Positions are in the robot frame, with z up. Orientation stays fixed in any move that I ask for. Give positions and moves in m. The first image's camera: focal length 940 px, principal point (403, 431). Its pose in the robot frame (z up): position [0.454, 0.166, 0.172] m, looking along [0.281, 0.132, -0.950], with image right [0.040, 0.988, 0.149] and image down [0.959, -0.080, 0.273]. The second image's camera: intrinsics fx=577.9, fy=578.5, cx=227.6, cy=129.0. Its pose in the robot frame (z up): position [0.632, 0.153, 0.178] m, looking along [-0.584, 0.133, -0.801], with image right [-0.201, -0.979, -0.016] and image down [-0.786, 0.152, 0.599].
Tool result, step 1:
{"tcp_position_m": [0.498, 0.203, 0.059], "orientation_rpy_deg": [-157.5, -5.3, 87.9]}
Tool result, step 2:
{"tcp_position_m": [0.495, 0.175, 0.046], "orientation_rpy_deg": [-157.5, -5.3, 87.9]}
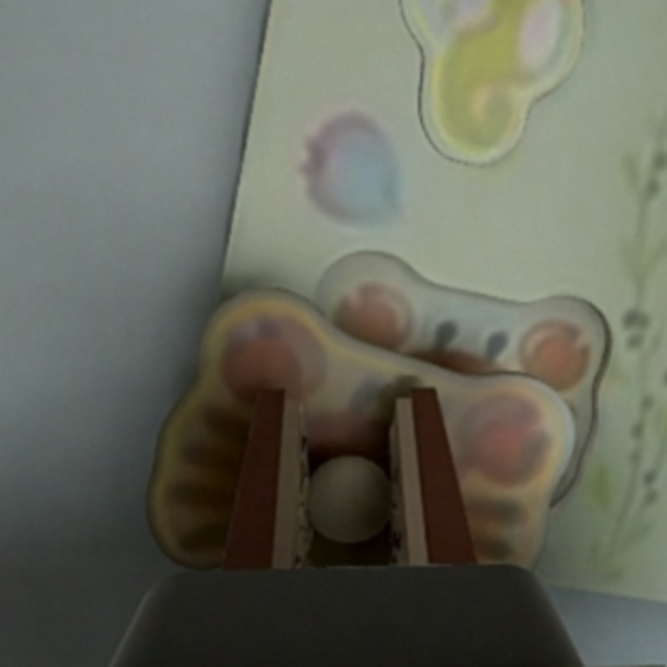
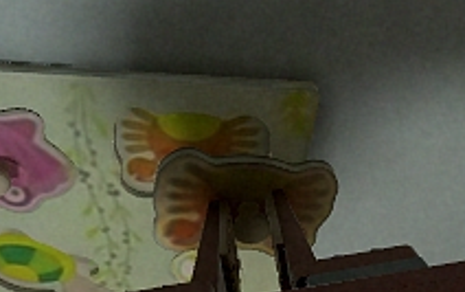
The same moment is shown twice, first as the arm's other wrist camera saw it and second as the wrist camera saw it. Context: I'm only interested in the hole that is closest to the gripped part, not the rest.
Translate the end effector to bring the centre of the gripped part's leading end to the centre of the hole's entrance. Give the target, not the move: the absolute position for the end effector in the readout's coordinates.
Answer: [0.492, 0.195, 0.015]
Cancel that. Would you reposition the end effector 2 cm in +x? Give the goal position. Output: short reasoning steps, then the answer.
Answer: Now at [0.495, 0.175, 0.046]
Move by [0.020, 0.000, 0.000]
x: 0.495 + 0.020 = 0.515
y: 0.175 + 0.000 = 0.175
z: 0.046 + 0.000 = 0.046
=> [0.515, 0.175, 0.046]
